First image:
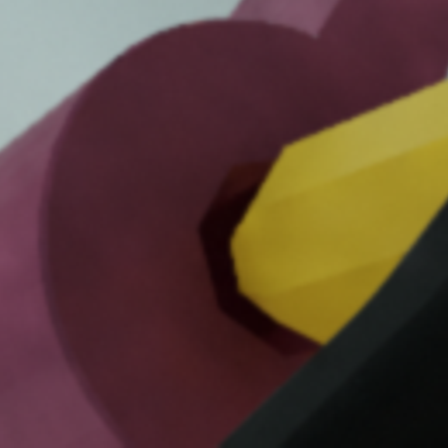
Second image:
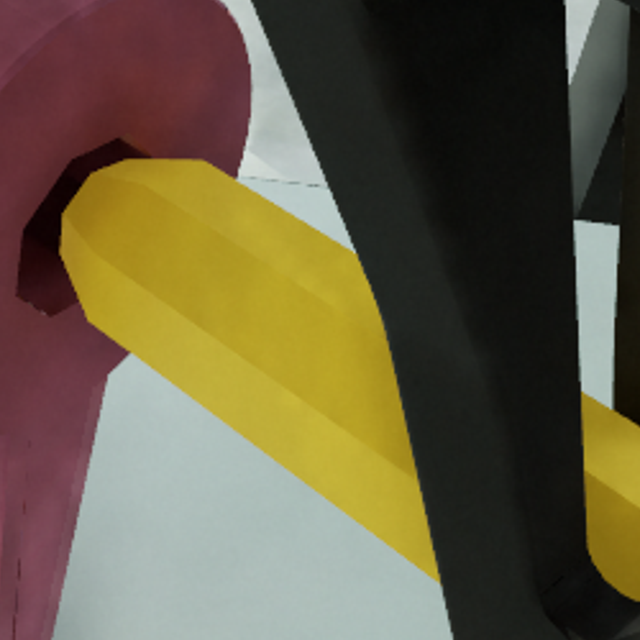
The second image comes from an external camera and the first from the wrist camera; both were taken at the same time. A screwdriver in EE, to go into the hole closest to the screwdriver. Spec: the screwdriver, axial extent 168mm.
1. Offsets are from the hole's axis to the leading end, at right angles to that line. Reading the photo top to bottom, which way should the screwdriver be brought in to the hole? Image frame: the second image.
Toward the bottom
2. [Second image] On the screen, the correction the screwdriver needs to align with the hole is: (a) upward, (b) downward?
(b) downward
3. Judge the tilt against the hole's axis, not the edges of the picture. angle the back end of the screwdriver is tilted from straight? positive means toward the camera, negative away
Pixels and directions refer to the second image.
+7°
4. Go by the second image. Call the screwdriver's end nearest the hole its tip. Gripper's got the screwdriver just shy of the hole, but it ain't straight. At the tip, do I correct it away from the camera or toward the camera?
Toward
